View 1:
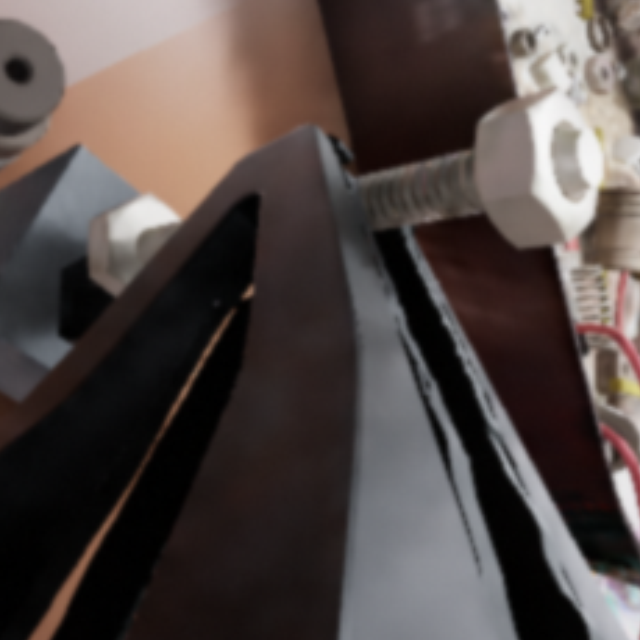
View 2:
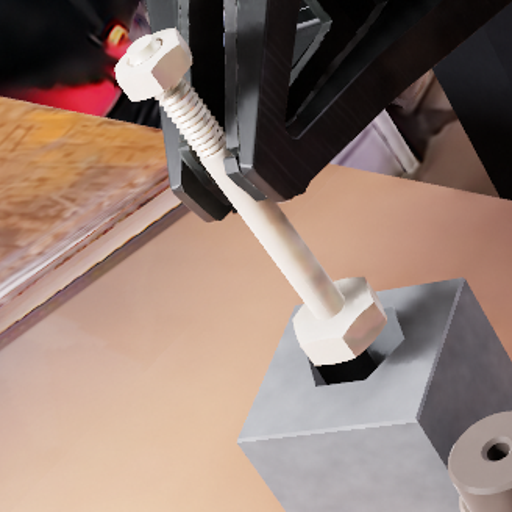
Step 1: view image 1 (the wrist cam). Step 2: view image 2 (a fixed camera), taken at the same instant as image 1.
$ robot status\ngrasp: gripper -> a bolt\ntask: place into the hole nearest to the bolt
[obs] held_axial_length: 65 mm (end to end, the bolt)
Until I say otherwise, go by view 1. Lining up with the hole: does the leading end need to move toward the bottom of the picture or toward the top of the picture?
Down
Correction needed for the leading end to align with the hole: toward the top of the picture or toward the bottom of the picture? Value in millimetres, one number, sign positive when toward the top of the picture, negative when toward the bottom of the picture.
-8
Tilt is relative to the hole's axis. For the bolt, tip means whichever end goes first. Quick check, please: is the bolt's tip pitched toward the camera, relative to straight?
Yes
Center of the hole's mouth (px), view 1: (109, 304)
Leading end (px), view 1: (128, 252)
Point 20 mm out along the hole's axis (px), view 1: (177, 296)
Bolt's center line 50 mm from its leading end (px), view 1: (413, 194)
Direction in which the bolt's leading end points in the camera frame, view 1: [-0.60, 0.08, 0.80]
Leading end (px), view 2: (348, 333)
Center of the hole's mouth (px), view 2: (354, 346)
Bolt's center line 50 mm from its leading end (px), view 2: (193, 119)
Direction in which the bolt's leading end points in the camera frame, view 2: [0.51, 0.72, 0.48]
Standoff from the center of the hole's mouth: 8 mm
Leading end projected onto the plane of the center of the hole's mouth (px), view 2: (369, 366)
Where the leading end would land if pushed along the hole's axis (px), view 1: (103, 258)
